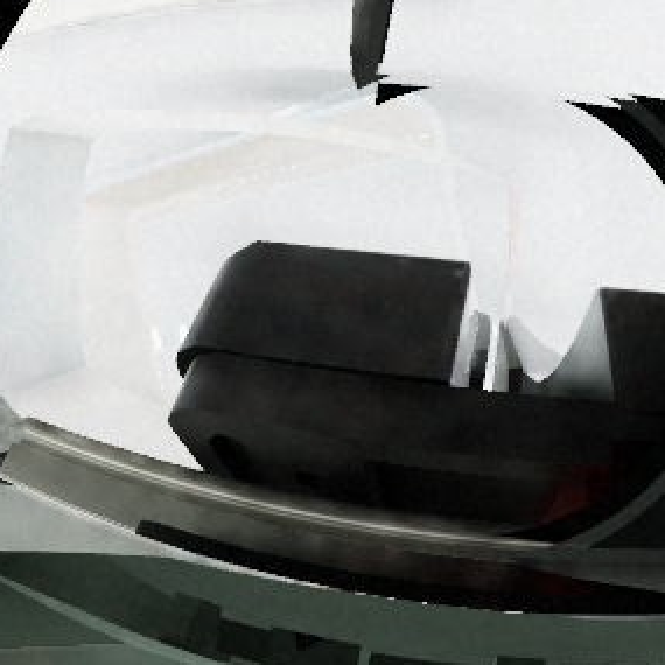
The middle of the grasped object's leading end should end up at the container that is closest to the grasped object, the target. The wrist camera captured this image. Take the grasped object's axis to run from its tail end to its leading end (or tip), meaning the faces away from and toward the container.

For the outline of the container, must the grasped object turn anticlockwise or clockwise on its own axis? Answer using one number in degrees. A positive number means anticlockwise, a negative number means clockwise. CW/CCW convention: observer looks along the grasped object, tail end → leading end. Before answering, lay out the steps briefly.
Across its leading end, its midline runs from (247, 433) to (270, 132)
Matched to the container, that would run from (290, 437) to (225, 137)
So it's rolled about 19° clockwise
Answer: 19

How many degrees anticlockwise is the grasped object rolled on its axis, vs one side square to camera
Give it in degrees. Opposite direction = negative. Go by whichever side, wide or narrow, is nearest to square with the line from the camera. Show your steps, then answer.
Across its leading end, its midline runs from (247, 433) to (270, 132)
Square to the camera, that would run from (302, 436) to (214, 142)
So it's rolled about 24° clockwise
Answer: -24

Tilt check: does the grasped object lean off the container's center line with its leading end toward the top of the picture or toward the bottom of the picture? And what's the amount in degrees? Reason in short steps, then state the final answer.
Leading end at (253, 290)
50 mm back along its center line: (172, 315)
If it were straight, that would be at (171, 308)
The difference has a component of 7.7 px toward the bottom of the picture
At about 3.57 px/mm, that's 7.7 / 3.57 = 2.2 mm
Its tail end leans asin(2.2 / 50) = 3° that way, so its leading end points toward the top of the picture
Answer: Up, 3°

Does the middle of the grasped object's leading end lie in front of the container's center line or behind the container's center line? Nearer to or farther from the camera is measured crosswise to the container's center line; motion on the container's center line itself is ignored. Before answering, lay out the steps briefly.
Leading end at (253, 290), container at (221, 300)
Gap along the axis ≈ 5.6 mm
Pushed straight in, it lands at (260, 289)
Its miss has a component of 40.5 px toward the viewer
Scale that way ≈ 2.24 px/mm
Offset = 40.5 / 2.24 = 18.1 mm
Answer: In front

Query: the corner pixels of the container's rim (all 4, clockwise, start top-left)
(47, 208), (427, 90), (490, 417), (96, 449)

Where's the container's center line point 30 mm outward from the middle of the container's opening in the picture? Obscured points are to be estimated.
(176, 310)
